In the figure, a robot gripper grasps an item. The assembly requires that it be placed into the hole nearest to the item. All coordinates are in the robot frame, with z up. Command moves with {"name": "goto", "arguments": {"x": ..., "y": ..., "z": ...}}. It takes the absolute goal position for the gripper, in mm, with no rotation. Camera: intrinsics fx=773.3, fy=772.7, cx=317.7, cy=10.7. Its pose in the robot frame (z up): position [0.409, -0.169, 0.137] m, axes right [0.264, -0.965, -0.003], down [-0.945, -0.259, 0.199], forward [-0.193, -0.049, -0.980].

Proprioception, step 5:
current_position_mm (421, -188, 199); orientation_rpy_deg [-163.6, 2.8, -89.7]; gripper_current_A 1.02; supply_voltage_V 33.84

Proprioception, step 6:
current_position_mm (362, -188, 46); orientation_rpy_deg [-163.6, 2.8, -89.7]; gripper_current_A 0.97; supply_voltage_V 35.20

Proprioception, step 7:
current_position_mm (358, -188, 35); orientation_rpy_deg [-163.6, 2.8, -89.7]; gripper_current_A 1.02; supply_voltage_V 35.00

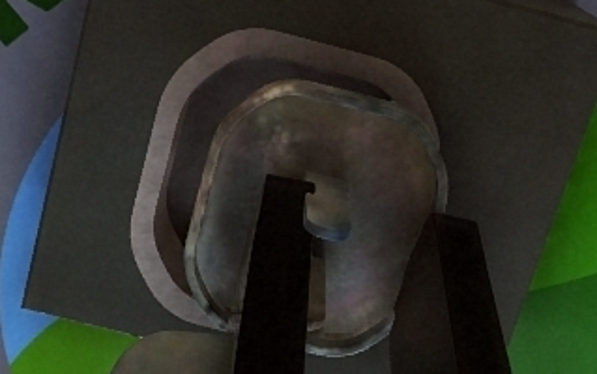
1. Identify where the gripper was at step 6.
(362, -188, 46)
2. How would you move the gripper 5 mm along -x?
{"name": "goto", "arguments": {"x": 353, "y": -188, "z": 35}}
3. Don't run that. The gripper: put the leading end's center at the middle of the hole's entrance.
{"name": "goto", "arguments": {"x": 356, "y": -183, "z": 28}}
